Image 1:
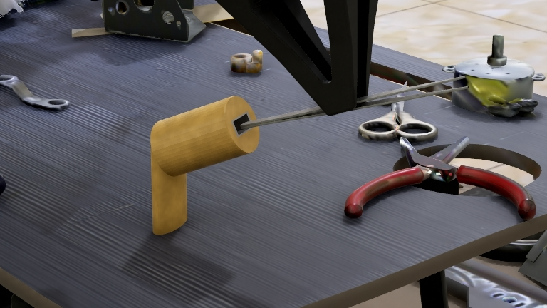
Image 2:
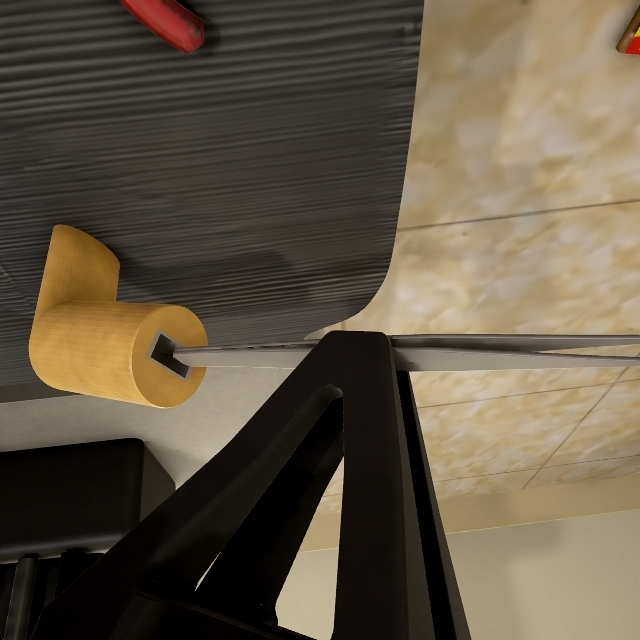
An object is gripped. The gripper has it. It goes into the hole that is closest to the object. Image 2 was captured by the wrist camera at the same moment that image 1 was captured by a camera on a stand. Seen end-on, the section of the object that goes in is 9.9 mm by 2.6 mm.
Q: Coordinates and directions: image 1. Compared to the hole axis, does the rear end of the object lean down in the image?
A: yes

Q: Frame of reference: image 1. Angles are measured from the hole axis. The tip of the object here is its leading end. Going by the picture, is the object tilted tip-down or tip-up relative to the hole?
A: tip-up

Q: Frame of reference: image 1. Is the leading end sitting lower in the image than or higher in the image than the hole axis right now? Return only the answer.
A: lower

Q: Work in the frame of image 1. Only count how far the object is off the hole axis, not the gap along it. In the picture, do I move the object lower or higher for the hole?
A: Move it higher in the picture.

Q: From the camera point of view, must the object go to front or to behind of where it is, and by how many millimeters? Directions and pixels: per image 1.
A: To behind, 1.4 mm

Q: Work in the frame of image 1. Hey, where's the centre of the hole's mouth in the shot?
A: (242, 124)

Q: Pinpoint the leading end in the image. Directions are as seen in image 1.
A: (242, 125)

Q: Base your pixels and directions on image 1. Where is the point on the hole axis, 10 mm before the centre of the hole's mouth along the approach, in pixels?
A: (260, 118)

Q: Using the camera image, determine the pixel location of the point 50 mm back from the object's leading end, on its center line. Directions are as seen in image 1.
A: (335, 107)

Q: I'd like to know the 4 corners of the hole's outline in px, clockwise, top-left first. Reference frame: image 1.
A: (233, 121), (246, 113), (251, 126), (238, 135)

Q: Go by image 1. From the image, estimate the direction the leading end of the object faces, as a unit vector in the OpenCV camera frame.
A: [-0.85, 0.15, 0.50]

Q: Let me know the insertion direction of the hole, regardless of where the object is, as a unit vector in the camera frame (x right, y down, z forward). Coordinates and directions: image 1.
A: [-0.82, 0.26, 0.50]

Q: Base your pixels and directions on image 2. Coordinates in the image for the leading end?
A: (179, 357)

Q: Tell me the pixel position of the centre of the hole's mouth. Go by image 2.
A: (173, 356)

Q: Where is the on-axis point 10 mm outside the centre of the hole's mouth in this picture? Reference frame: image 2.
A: (200, 359)

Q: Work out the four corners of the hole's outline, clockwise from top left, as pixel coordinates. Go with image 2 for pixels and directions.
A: (160, 333), (193, 355), (184, 378), (150, 357)

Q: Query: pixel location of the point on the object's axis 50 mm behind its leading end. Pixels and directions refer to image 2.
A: (344, 354)

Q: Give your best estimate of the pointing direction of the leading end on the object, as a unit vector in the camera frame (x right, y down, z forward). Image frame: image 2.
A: [-0.88, 0.04, 0.47]

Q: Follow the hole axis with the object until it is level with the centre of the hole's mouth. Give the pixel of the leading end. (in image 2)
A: (177, 356)

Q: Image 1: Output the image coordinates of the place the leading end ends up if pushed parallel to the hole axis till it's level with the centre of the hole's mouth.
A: (241, 126)

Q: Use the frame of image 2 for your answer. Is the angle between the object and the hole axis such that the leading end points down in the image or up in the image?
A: down

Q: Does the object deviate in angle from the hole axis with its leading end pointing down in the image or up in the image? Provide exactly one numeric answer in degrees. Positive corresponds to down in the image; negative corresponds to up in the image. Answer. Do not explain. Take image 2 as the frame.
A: 6
